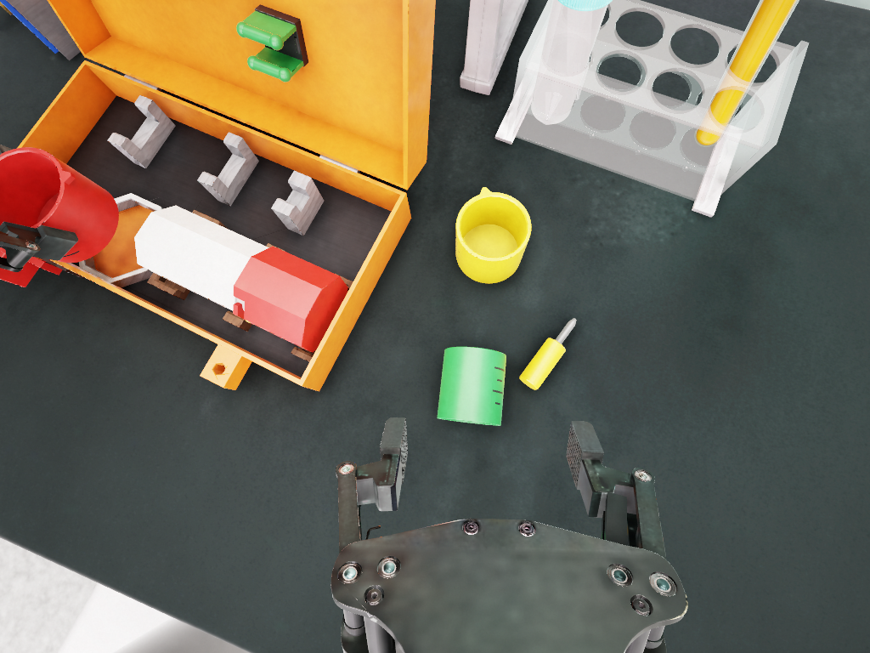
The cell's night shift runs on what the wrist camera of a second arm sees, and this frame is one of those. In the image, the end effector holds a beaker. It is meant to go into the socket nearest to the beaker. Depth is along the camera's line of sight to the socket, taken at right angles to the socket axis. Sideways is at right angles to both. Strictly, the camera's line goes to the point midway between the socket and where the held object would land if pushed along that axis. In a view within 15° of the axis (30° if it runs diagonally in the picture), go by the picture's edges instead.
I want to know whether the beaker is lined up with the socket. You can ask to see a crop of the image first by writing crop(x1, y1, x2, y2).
crop(0, 100, 270, 370)
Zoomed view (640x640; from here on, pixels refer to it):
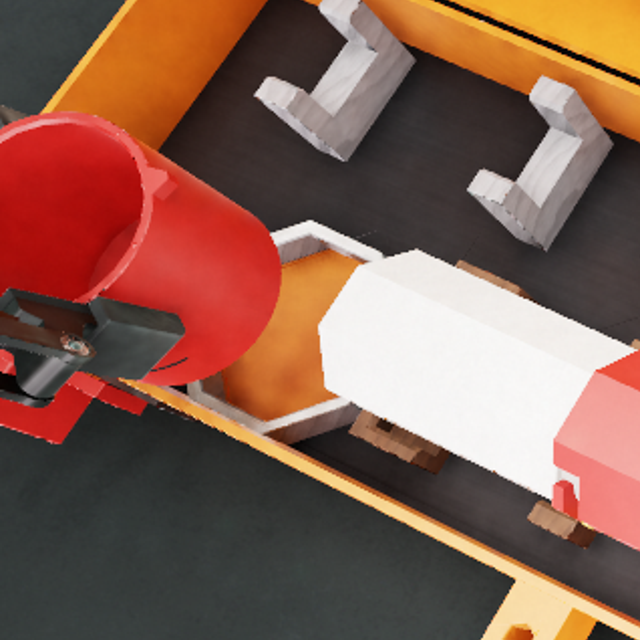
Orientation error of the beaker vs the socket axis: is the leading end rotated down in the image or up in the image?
Up
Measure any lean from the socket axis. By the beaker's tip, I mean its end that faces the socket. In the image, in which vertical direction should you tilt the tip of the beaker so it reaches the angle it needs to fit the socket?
Down
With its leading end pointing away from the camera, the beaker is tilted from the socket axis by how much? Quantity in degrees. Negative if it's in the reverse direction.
1
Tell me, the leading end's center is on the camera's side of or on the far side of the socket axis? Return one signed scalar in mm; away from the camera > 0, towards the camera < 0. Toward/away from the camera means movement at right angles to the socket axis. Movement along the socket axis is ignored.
1.8
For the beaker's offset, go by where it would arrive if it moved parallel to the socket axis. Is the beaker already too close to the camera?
No
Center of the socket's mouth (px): (285, 324)
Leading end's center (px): (185, 291)
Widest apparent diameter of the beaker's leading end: 209 px
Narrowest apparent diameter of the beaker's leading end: 171 px
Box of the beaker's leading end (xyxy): [87, 199, 282, 386]
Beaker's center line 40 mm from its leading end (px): (46, 219)
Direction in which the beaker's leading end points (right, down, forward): [0.04, 0.20, 0.98]
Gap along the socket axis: 30.9 mm
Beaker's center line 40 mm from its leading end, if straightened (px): (47, 214)
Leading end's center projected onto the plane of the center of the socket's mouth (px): (268, 337)
